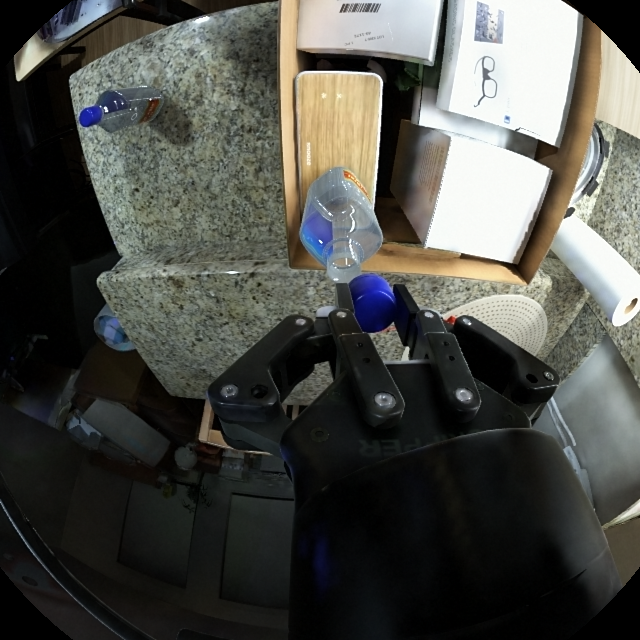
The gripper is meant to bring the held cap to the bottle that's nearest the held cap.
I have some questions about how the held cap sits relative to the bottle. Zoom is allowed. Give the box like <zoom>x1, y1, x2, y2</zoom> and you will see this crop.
<zoom>320, 220, 450, 350</zoom>
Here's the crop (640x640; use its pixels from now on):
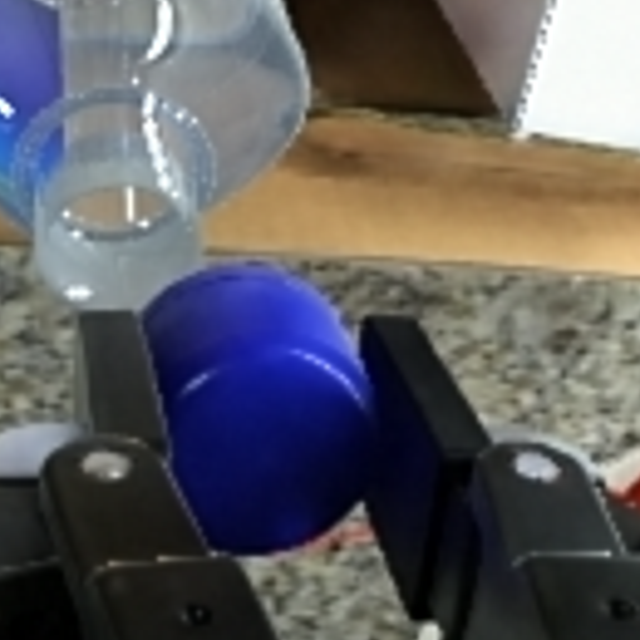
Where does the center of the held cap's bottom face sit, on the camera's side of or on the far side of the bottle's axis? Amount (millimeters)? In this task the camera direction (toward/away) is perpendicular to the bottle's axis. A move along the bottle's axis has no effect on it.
1.3 mm to the camera's side
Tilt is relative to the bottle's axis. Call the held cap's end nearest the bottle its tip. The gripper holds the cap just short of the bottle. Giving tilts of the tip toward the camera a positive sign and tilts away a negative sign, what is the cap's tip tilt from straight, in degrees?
-12°
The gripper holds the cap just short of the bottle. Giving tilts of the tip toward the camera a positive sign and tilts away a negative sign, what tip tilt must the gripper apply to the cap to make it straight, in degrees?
+12°
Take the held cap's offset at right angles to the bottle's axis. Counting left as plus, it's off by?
-13.7 mm
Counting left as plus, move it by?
13.7 mm
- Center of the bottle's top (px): (119, 250)
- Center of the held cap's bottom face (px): (234, 373)
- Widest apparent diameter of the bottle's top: 172 px
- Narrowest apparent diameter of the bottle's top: 139 px
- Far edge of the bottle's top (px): (129, 317)
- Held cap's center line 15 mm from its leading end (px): (253, 430)
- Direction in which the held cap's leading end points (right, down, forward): [-0.01, -0.53, 0.85]
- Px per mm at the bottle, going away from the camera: 5.6
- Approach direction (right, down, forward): [0.03, -0.71, 0.71]
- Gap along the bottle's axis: 32.1 mm
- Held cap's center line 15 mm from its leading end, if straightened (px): (246, 453)
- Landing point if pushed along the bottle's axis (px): (211, 232)
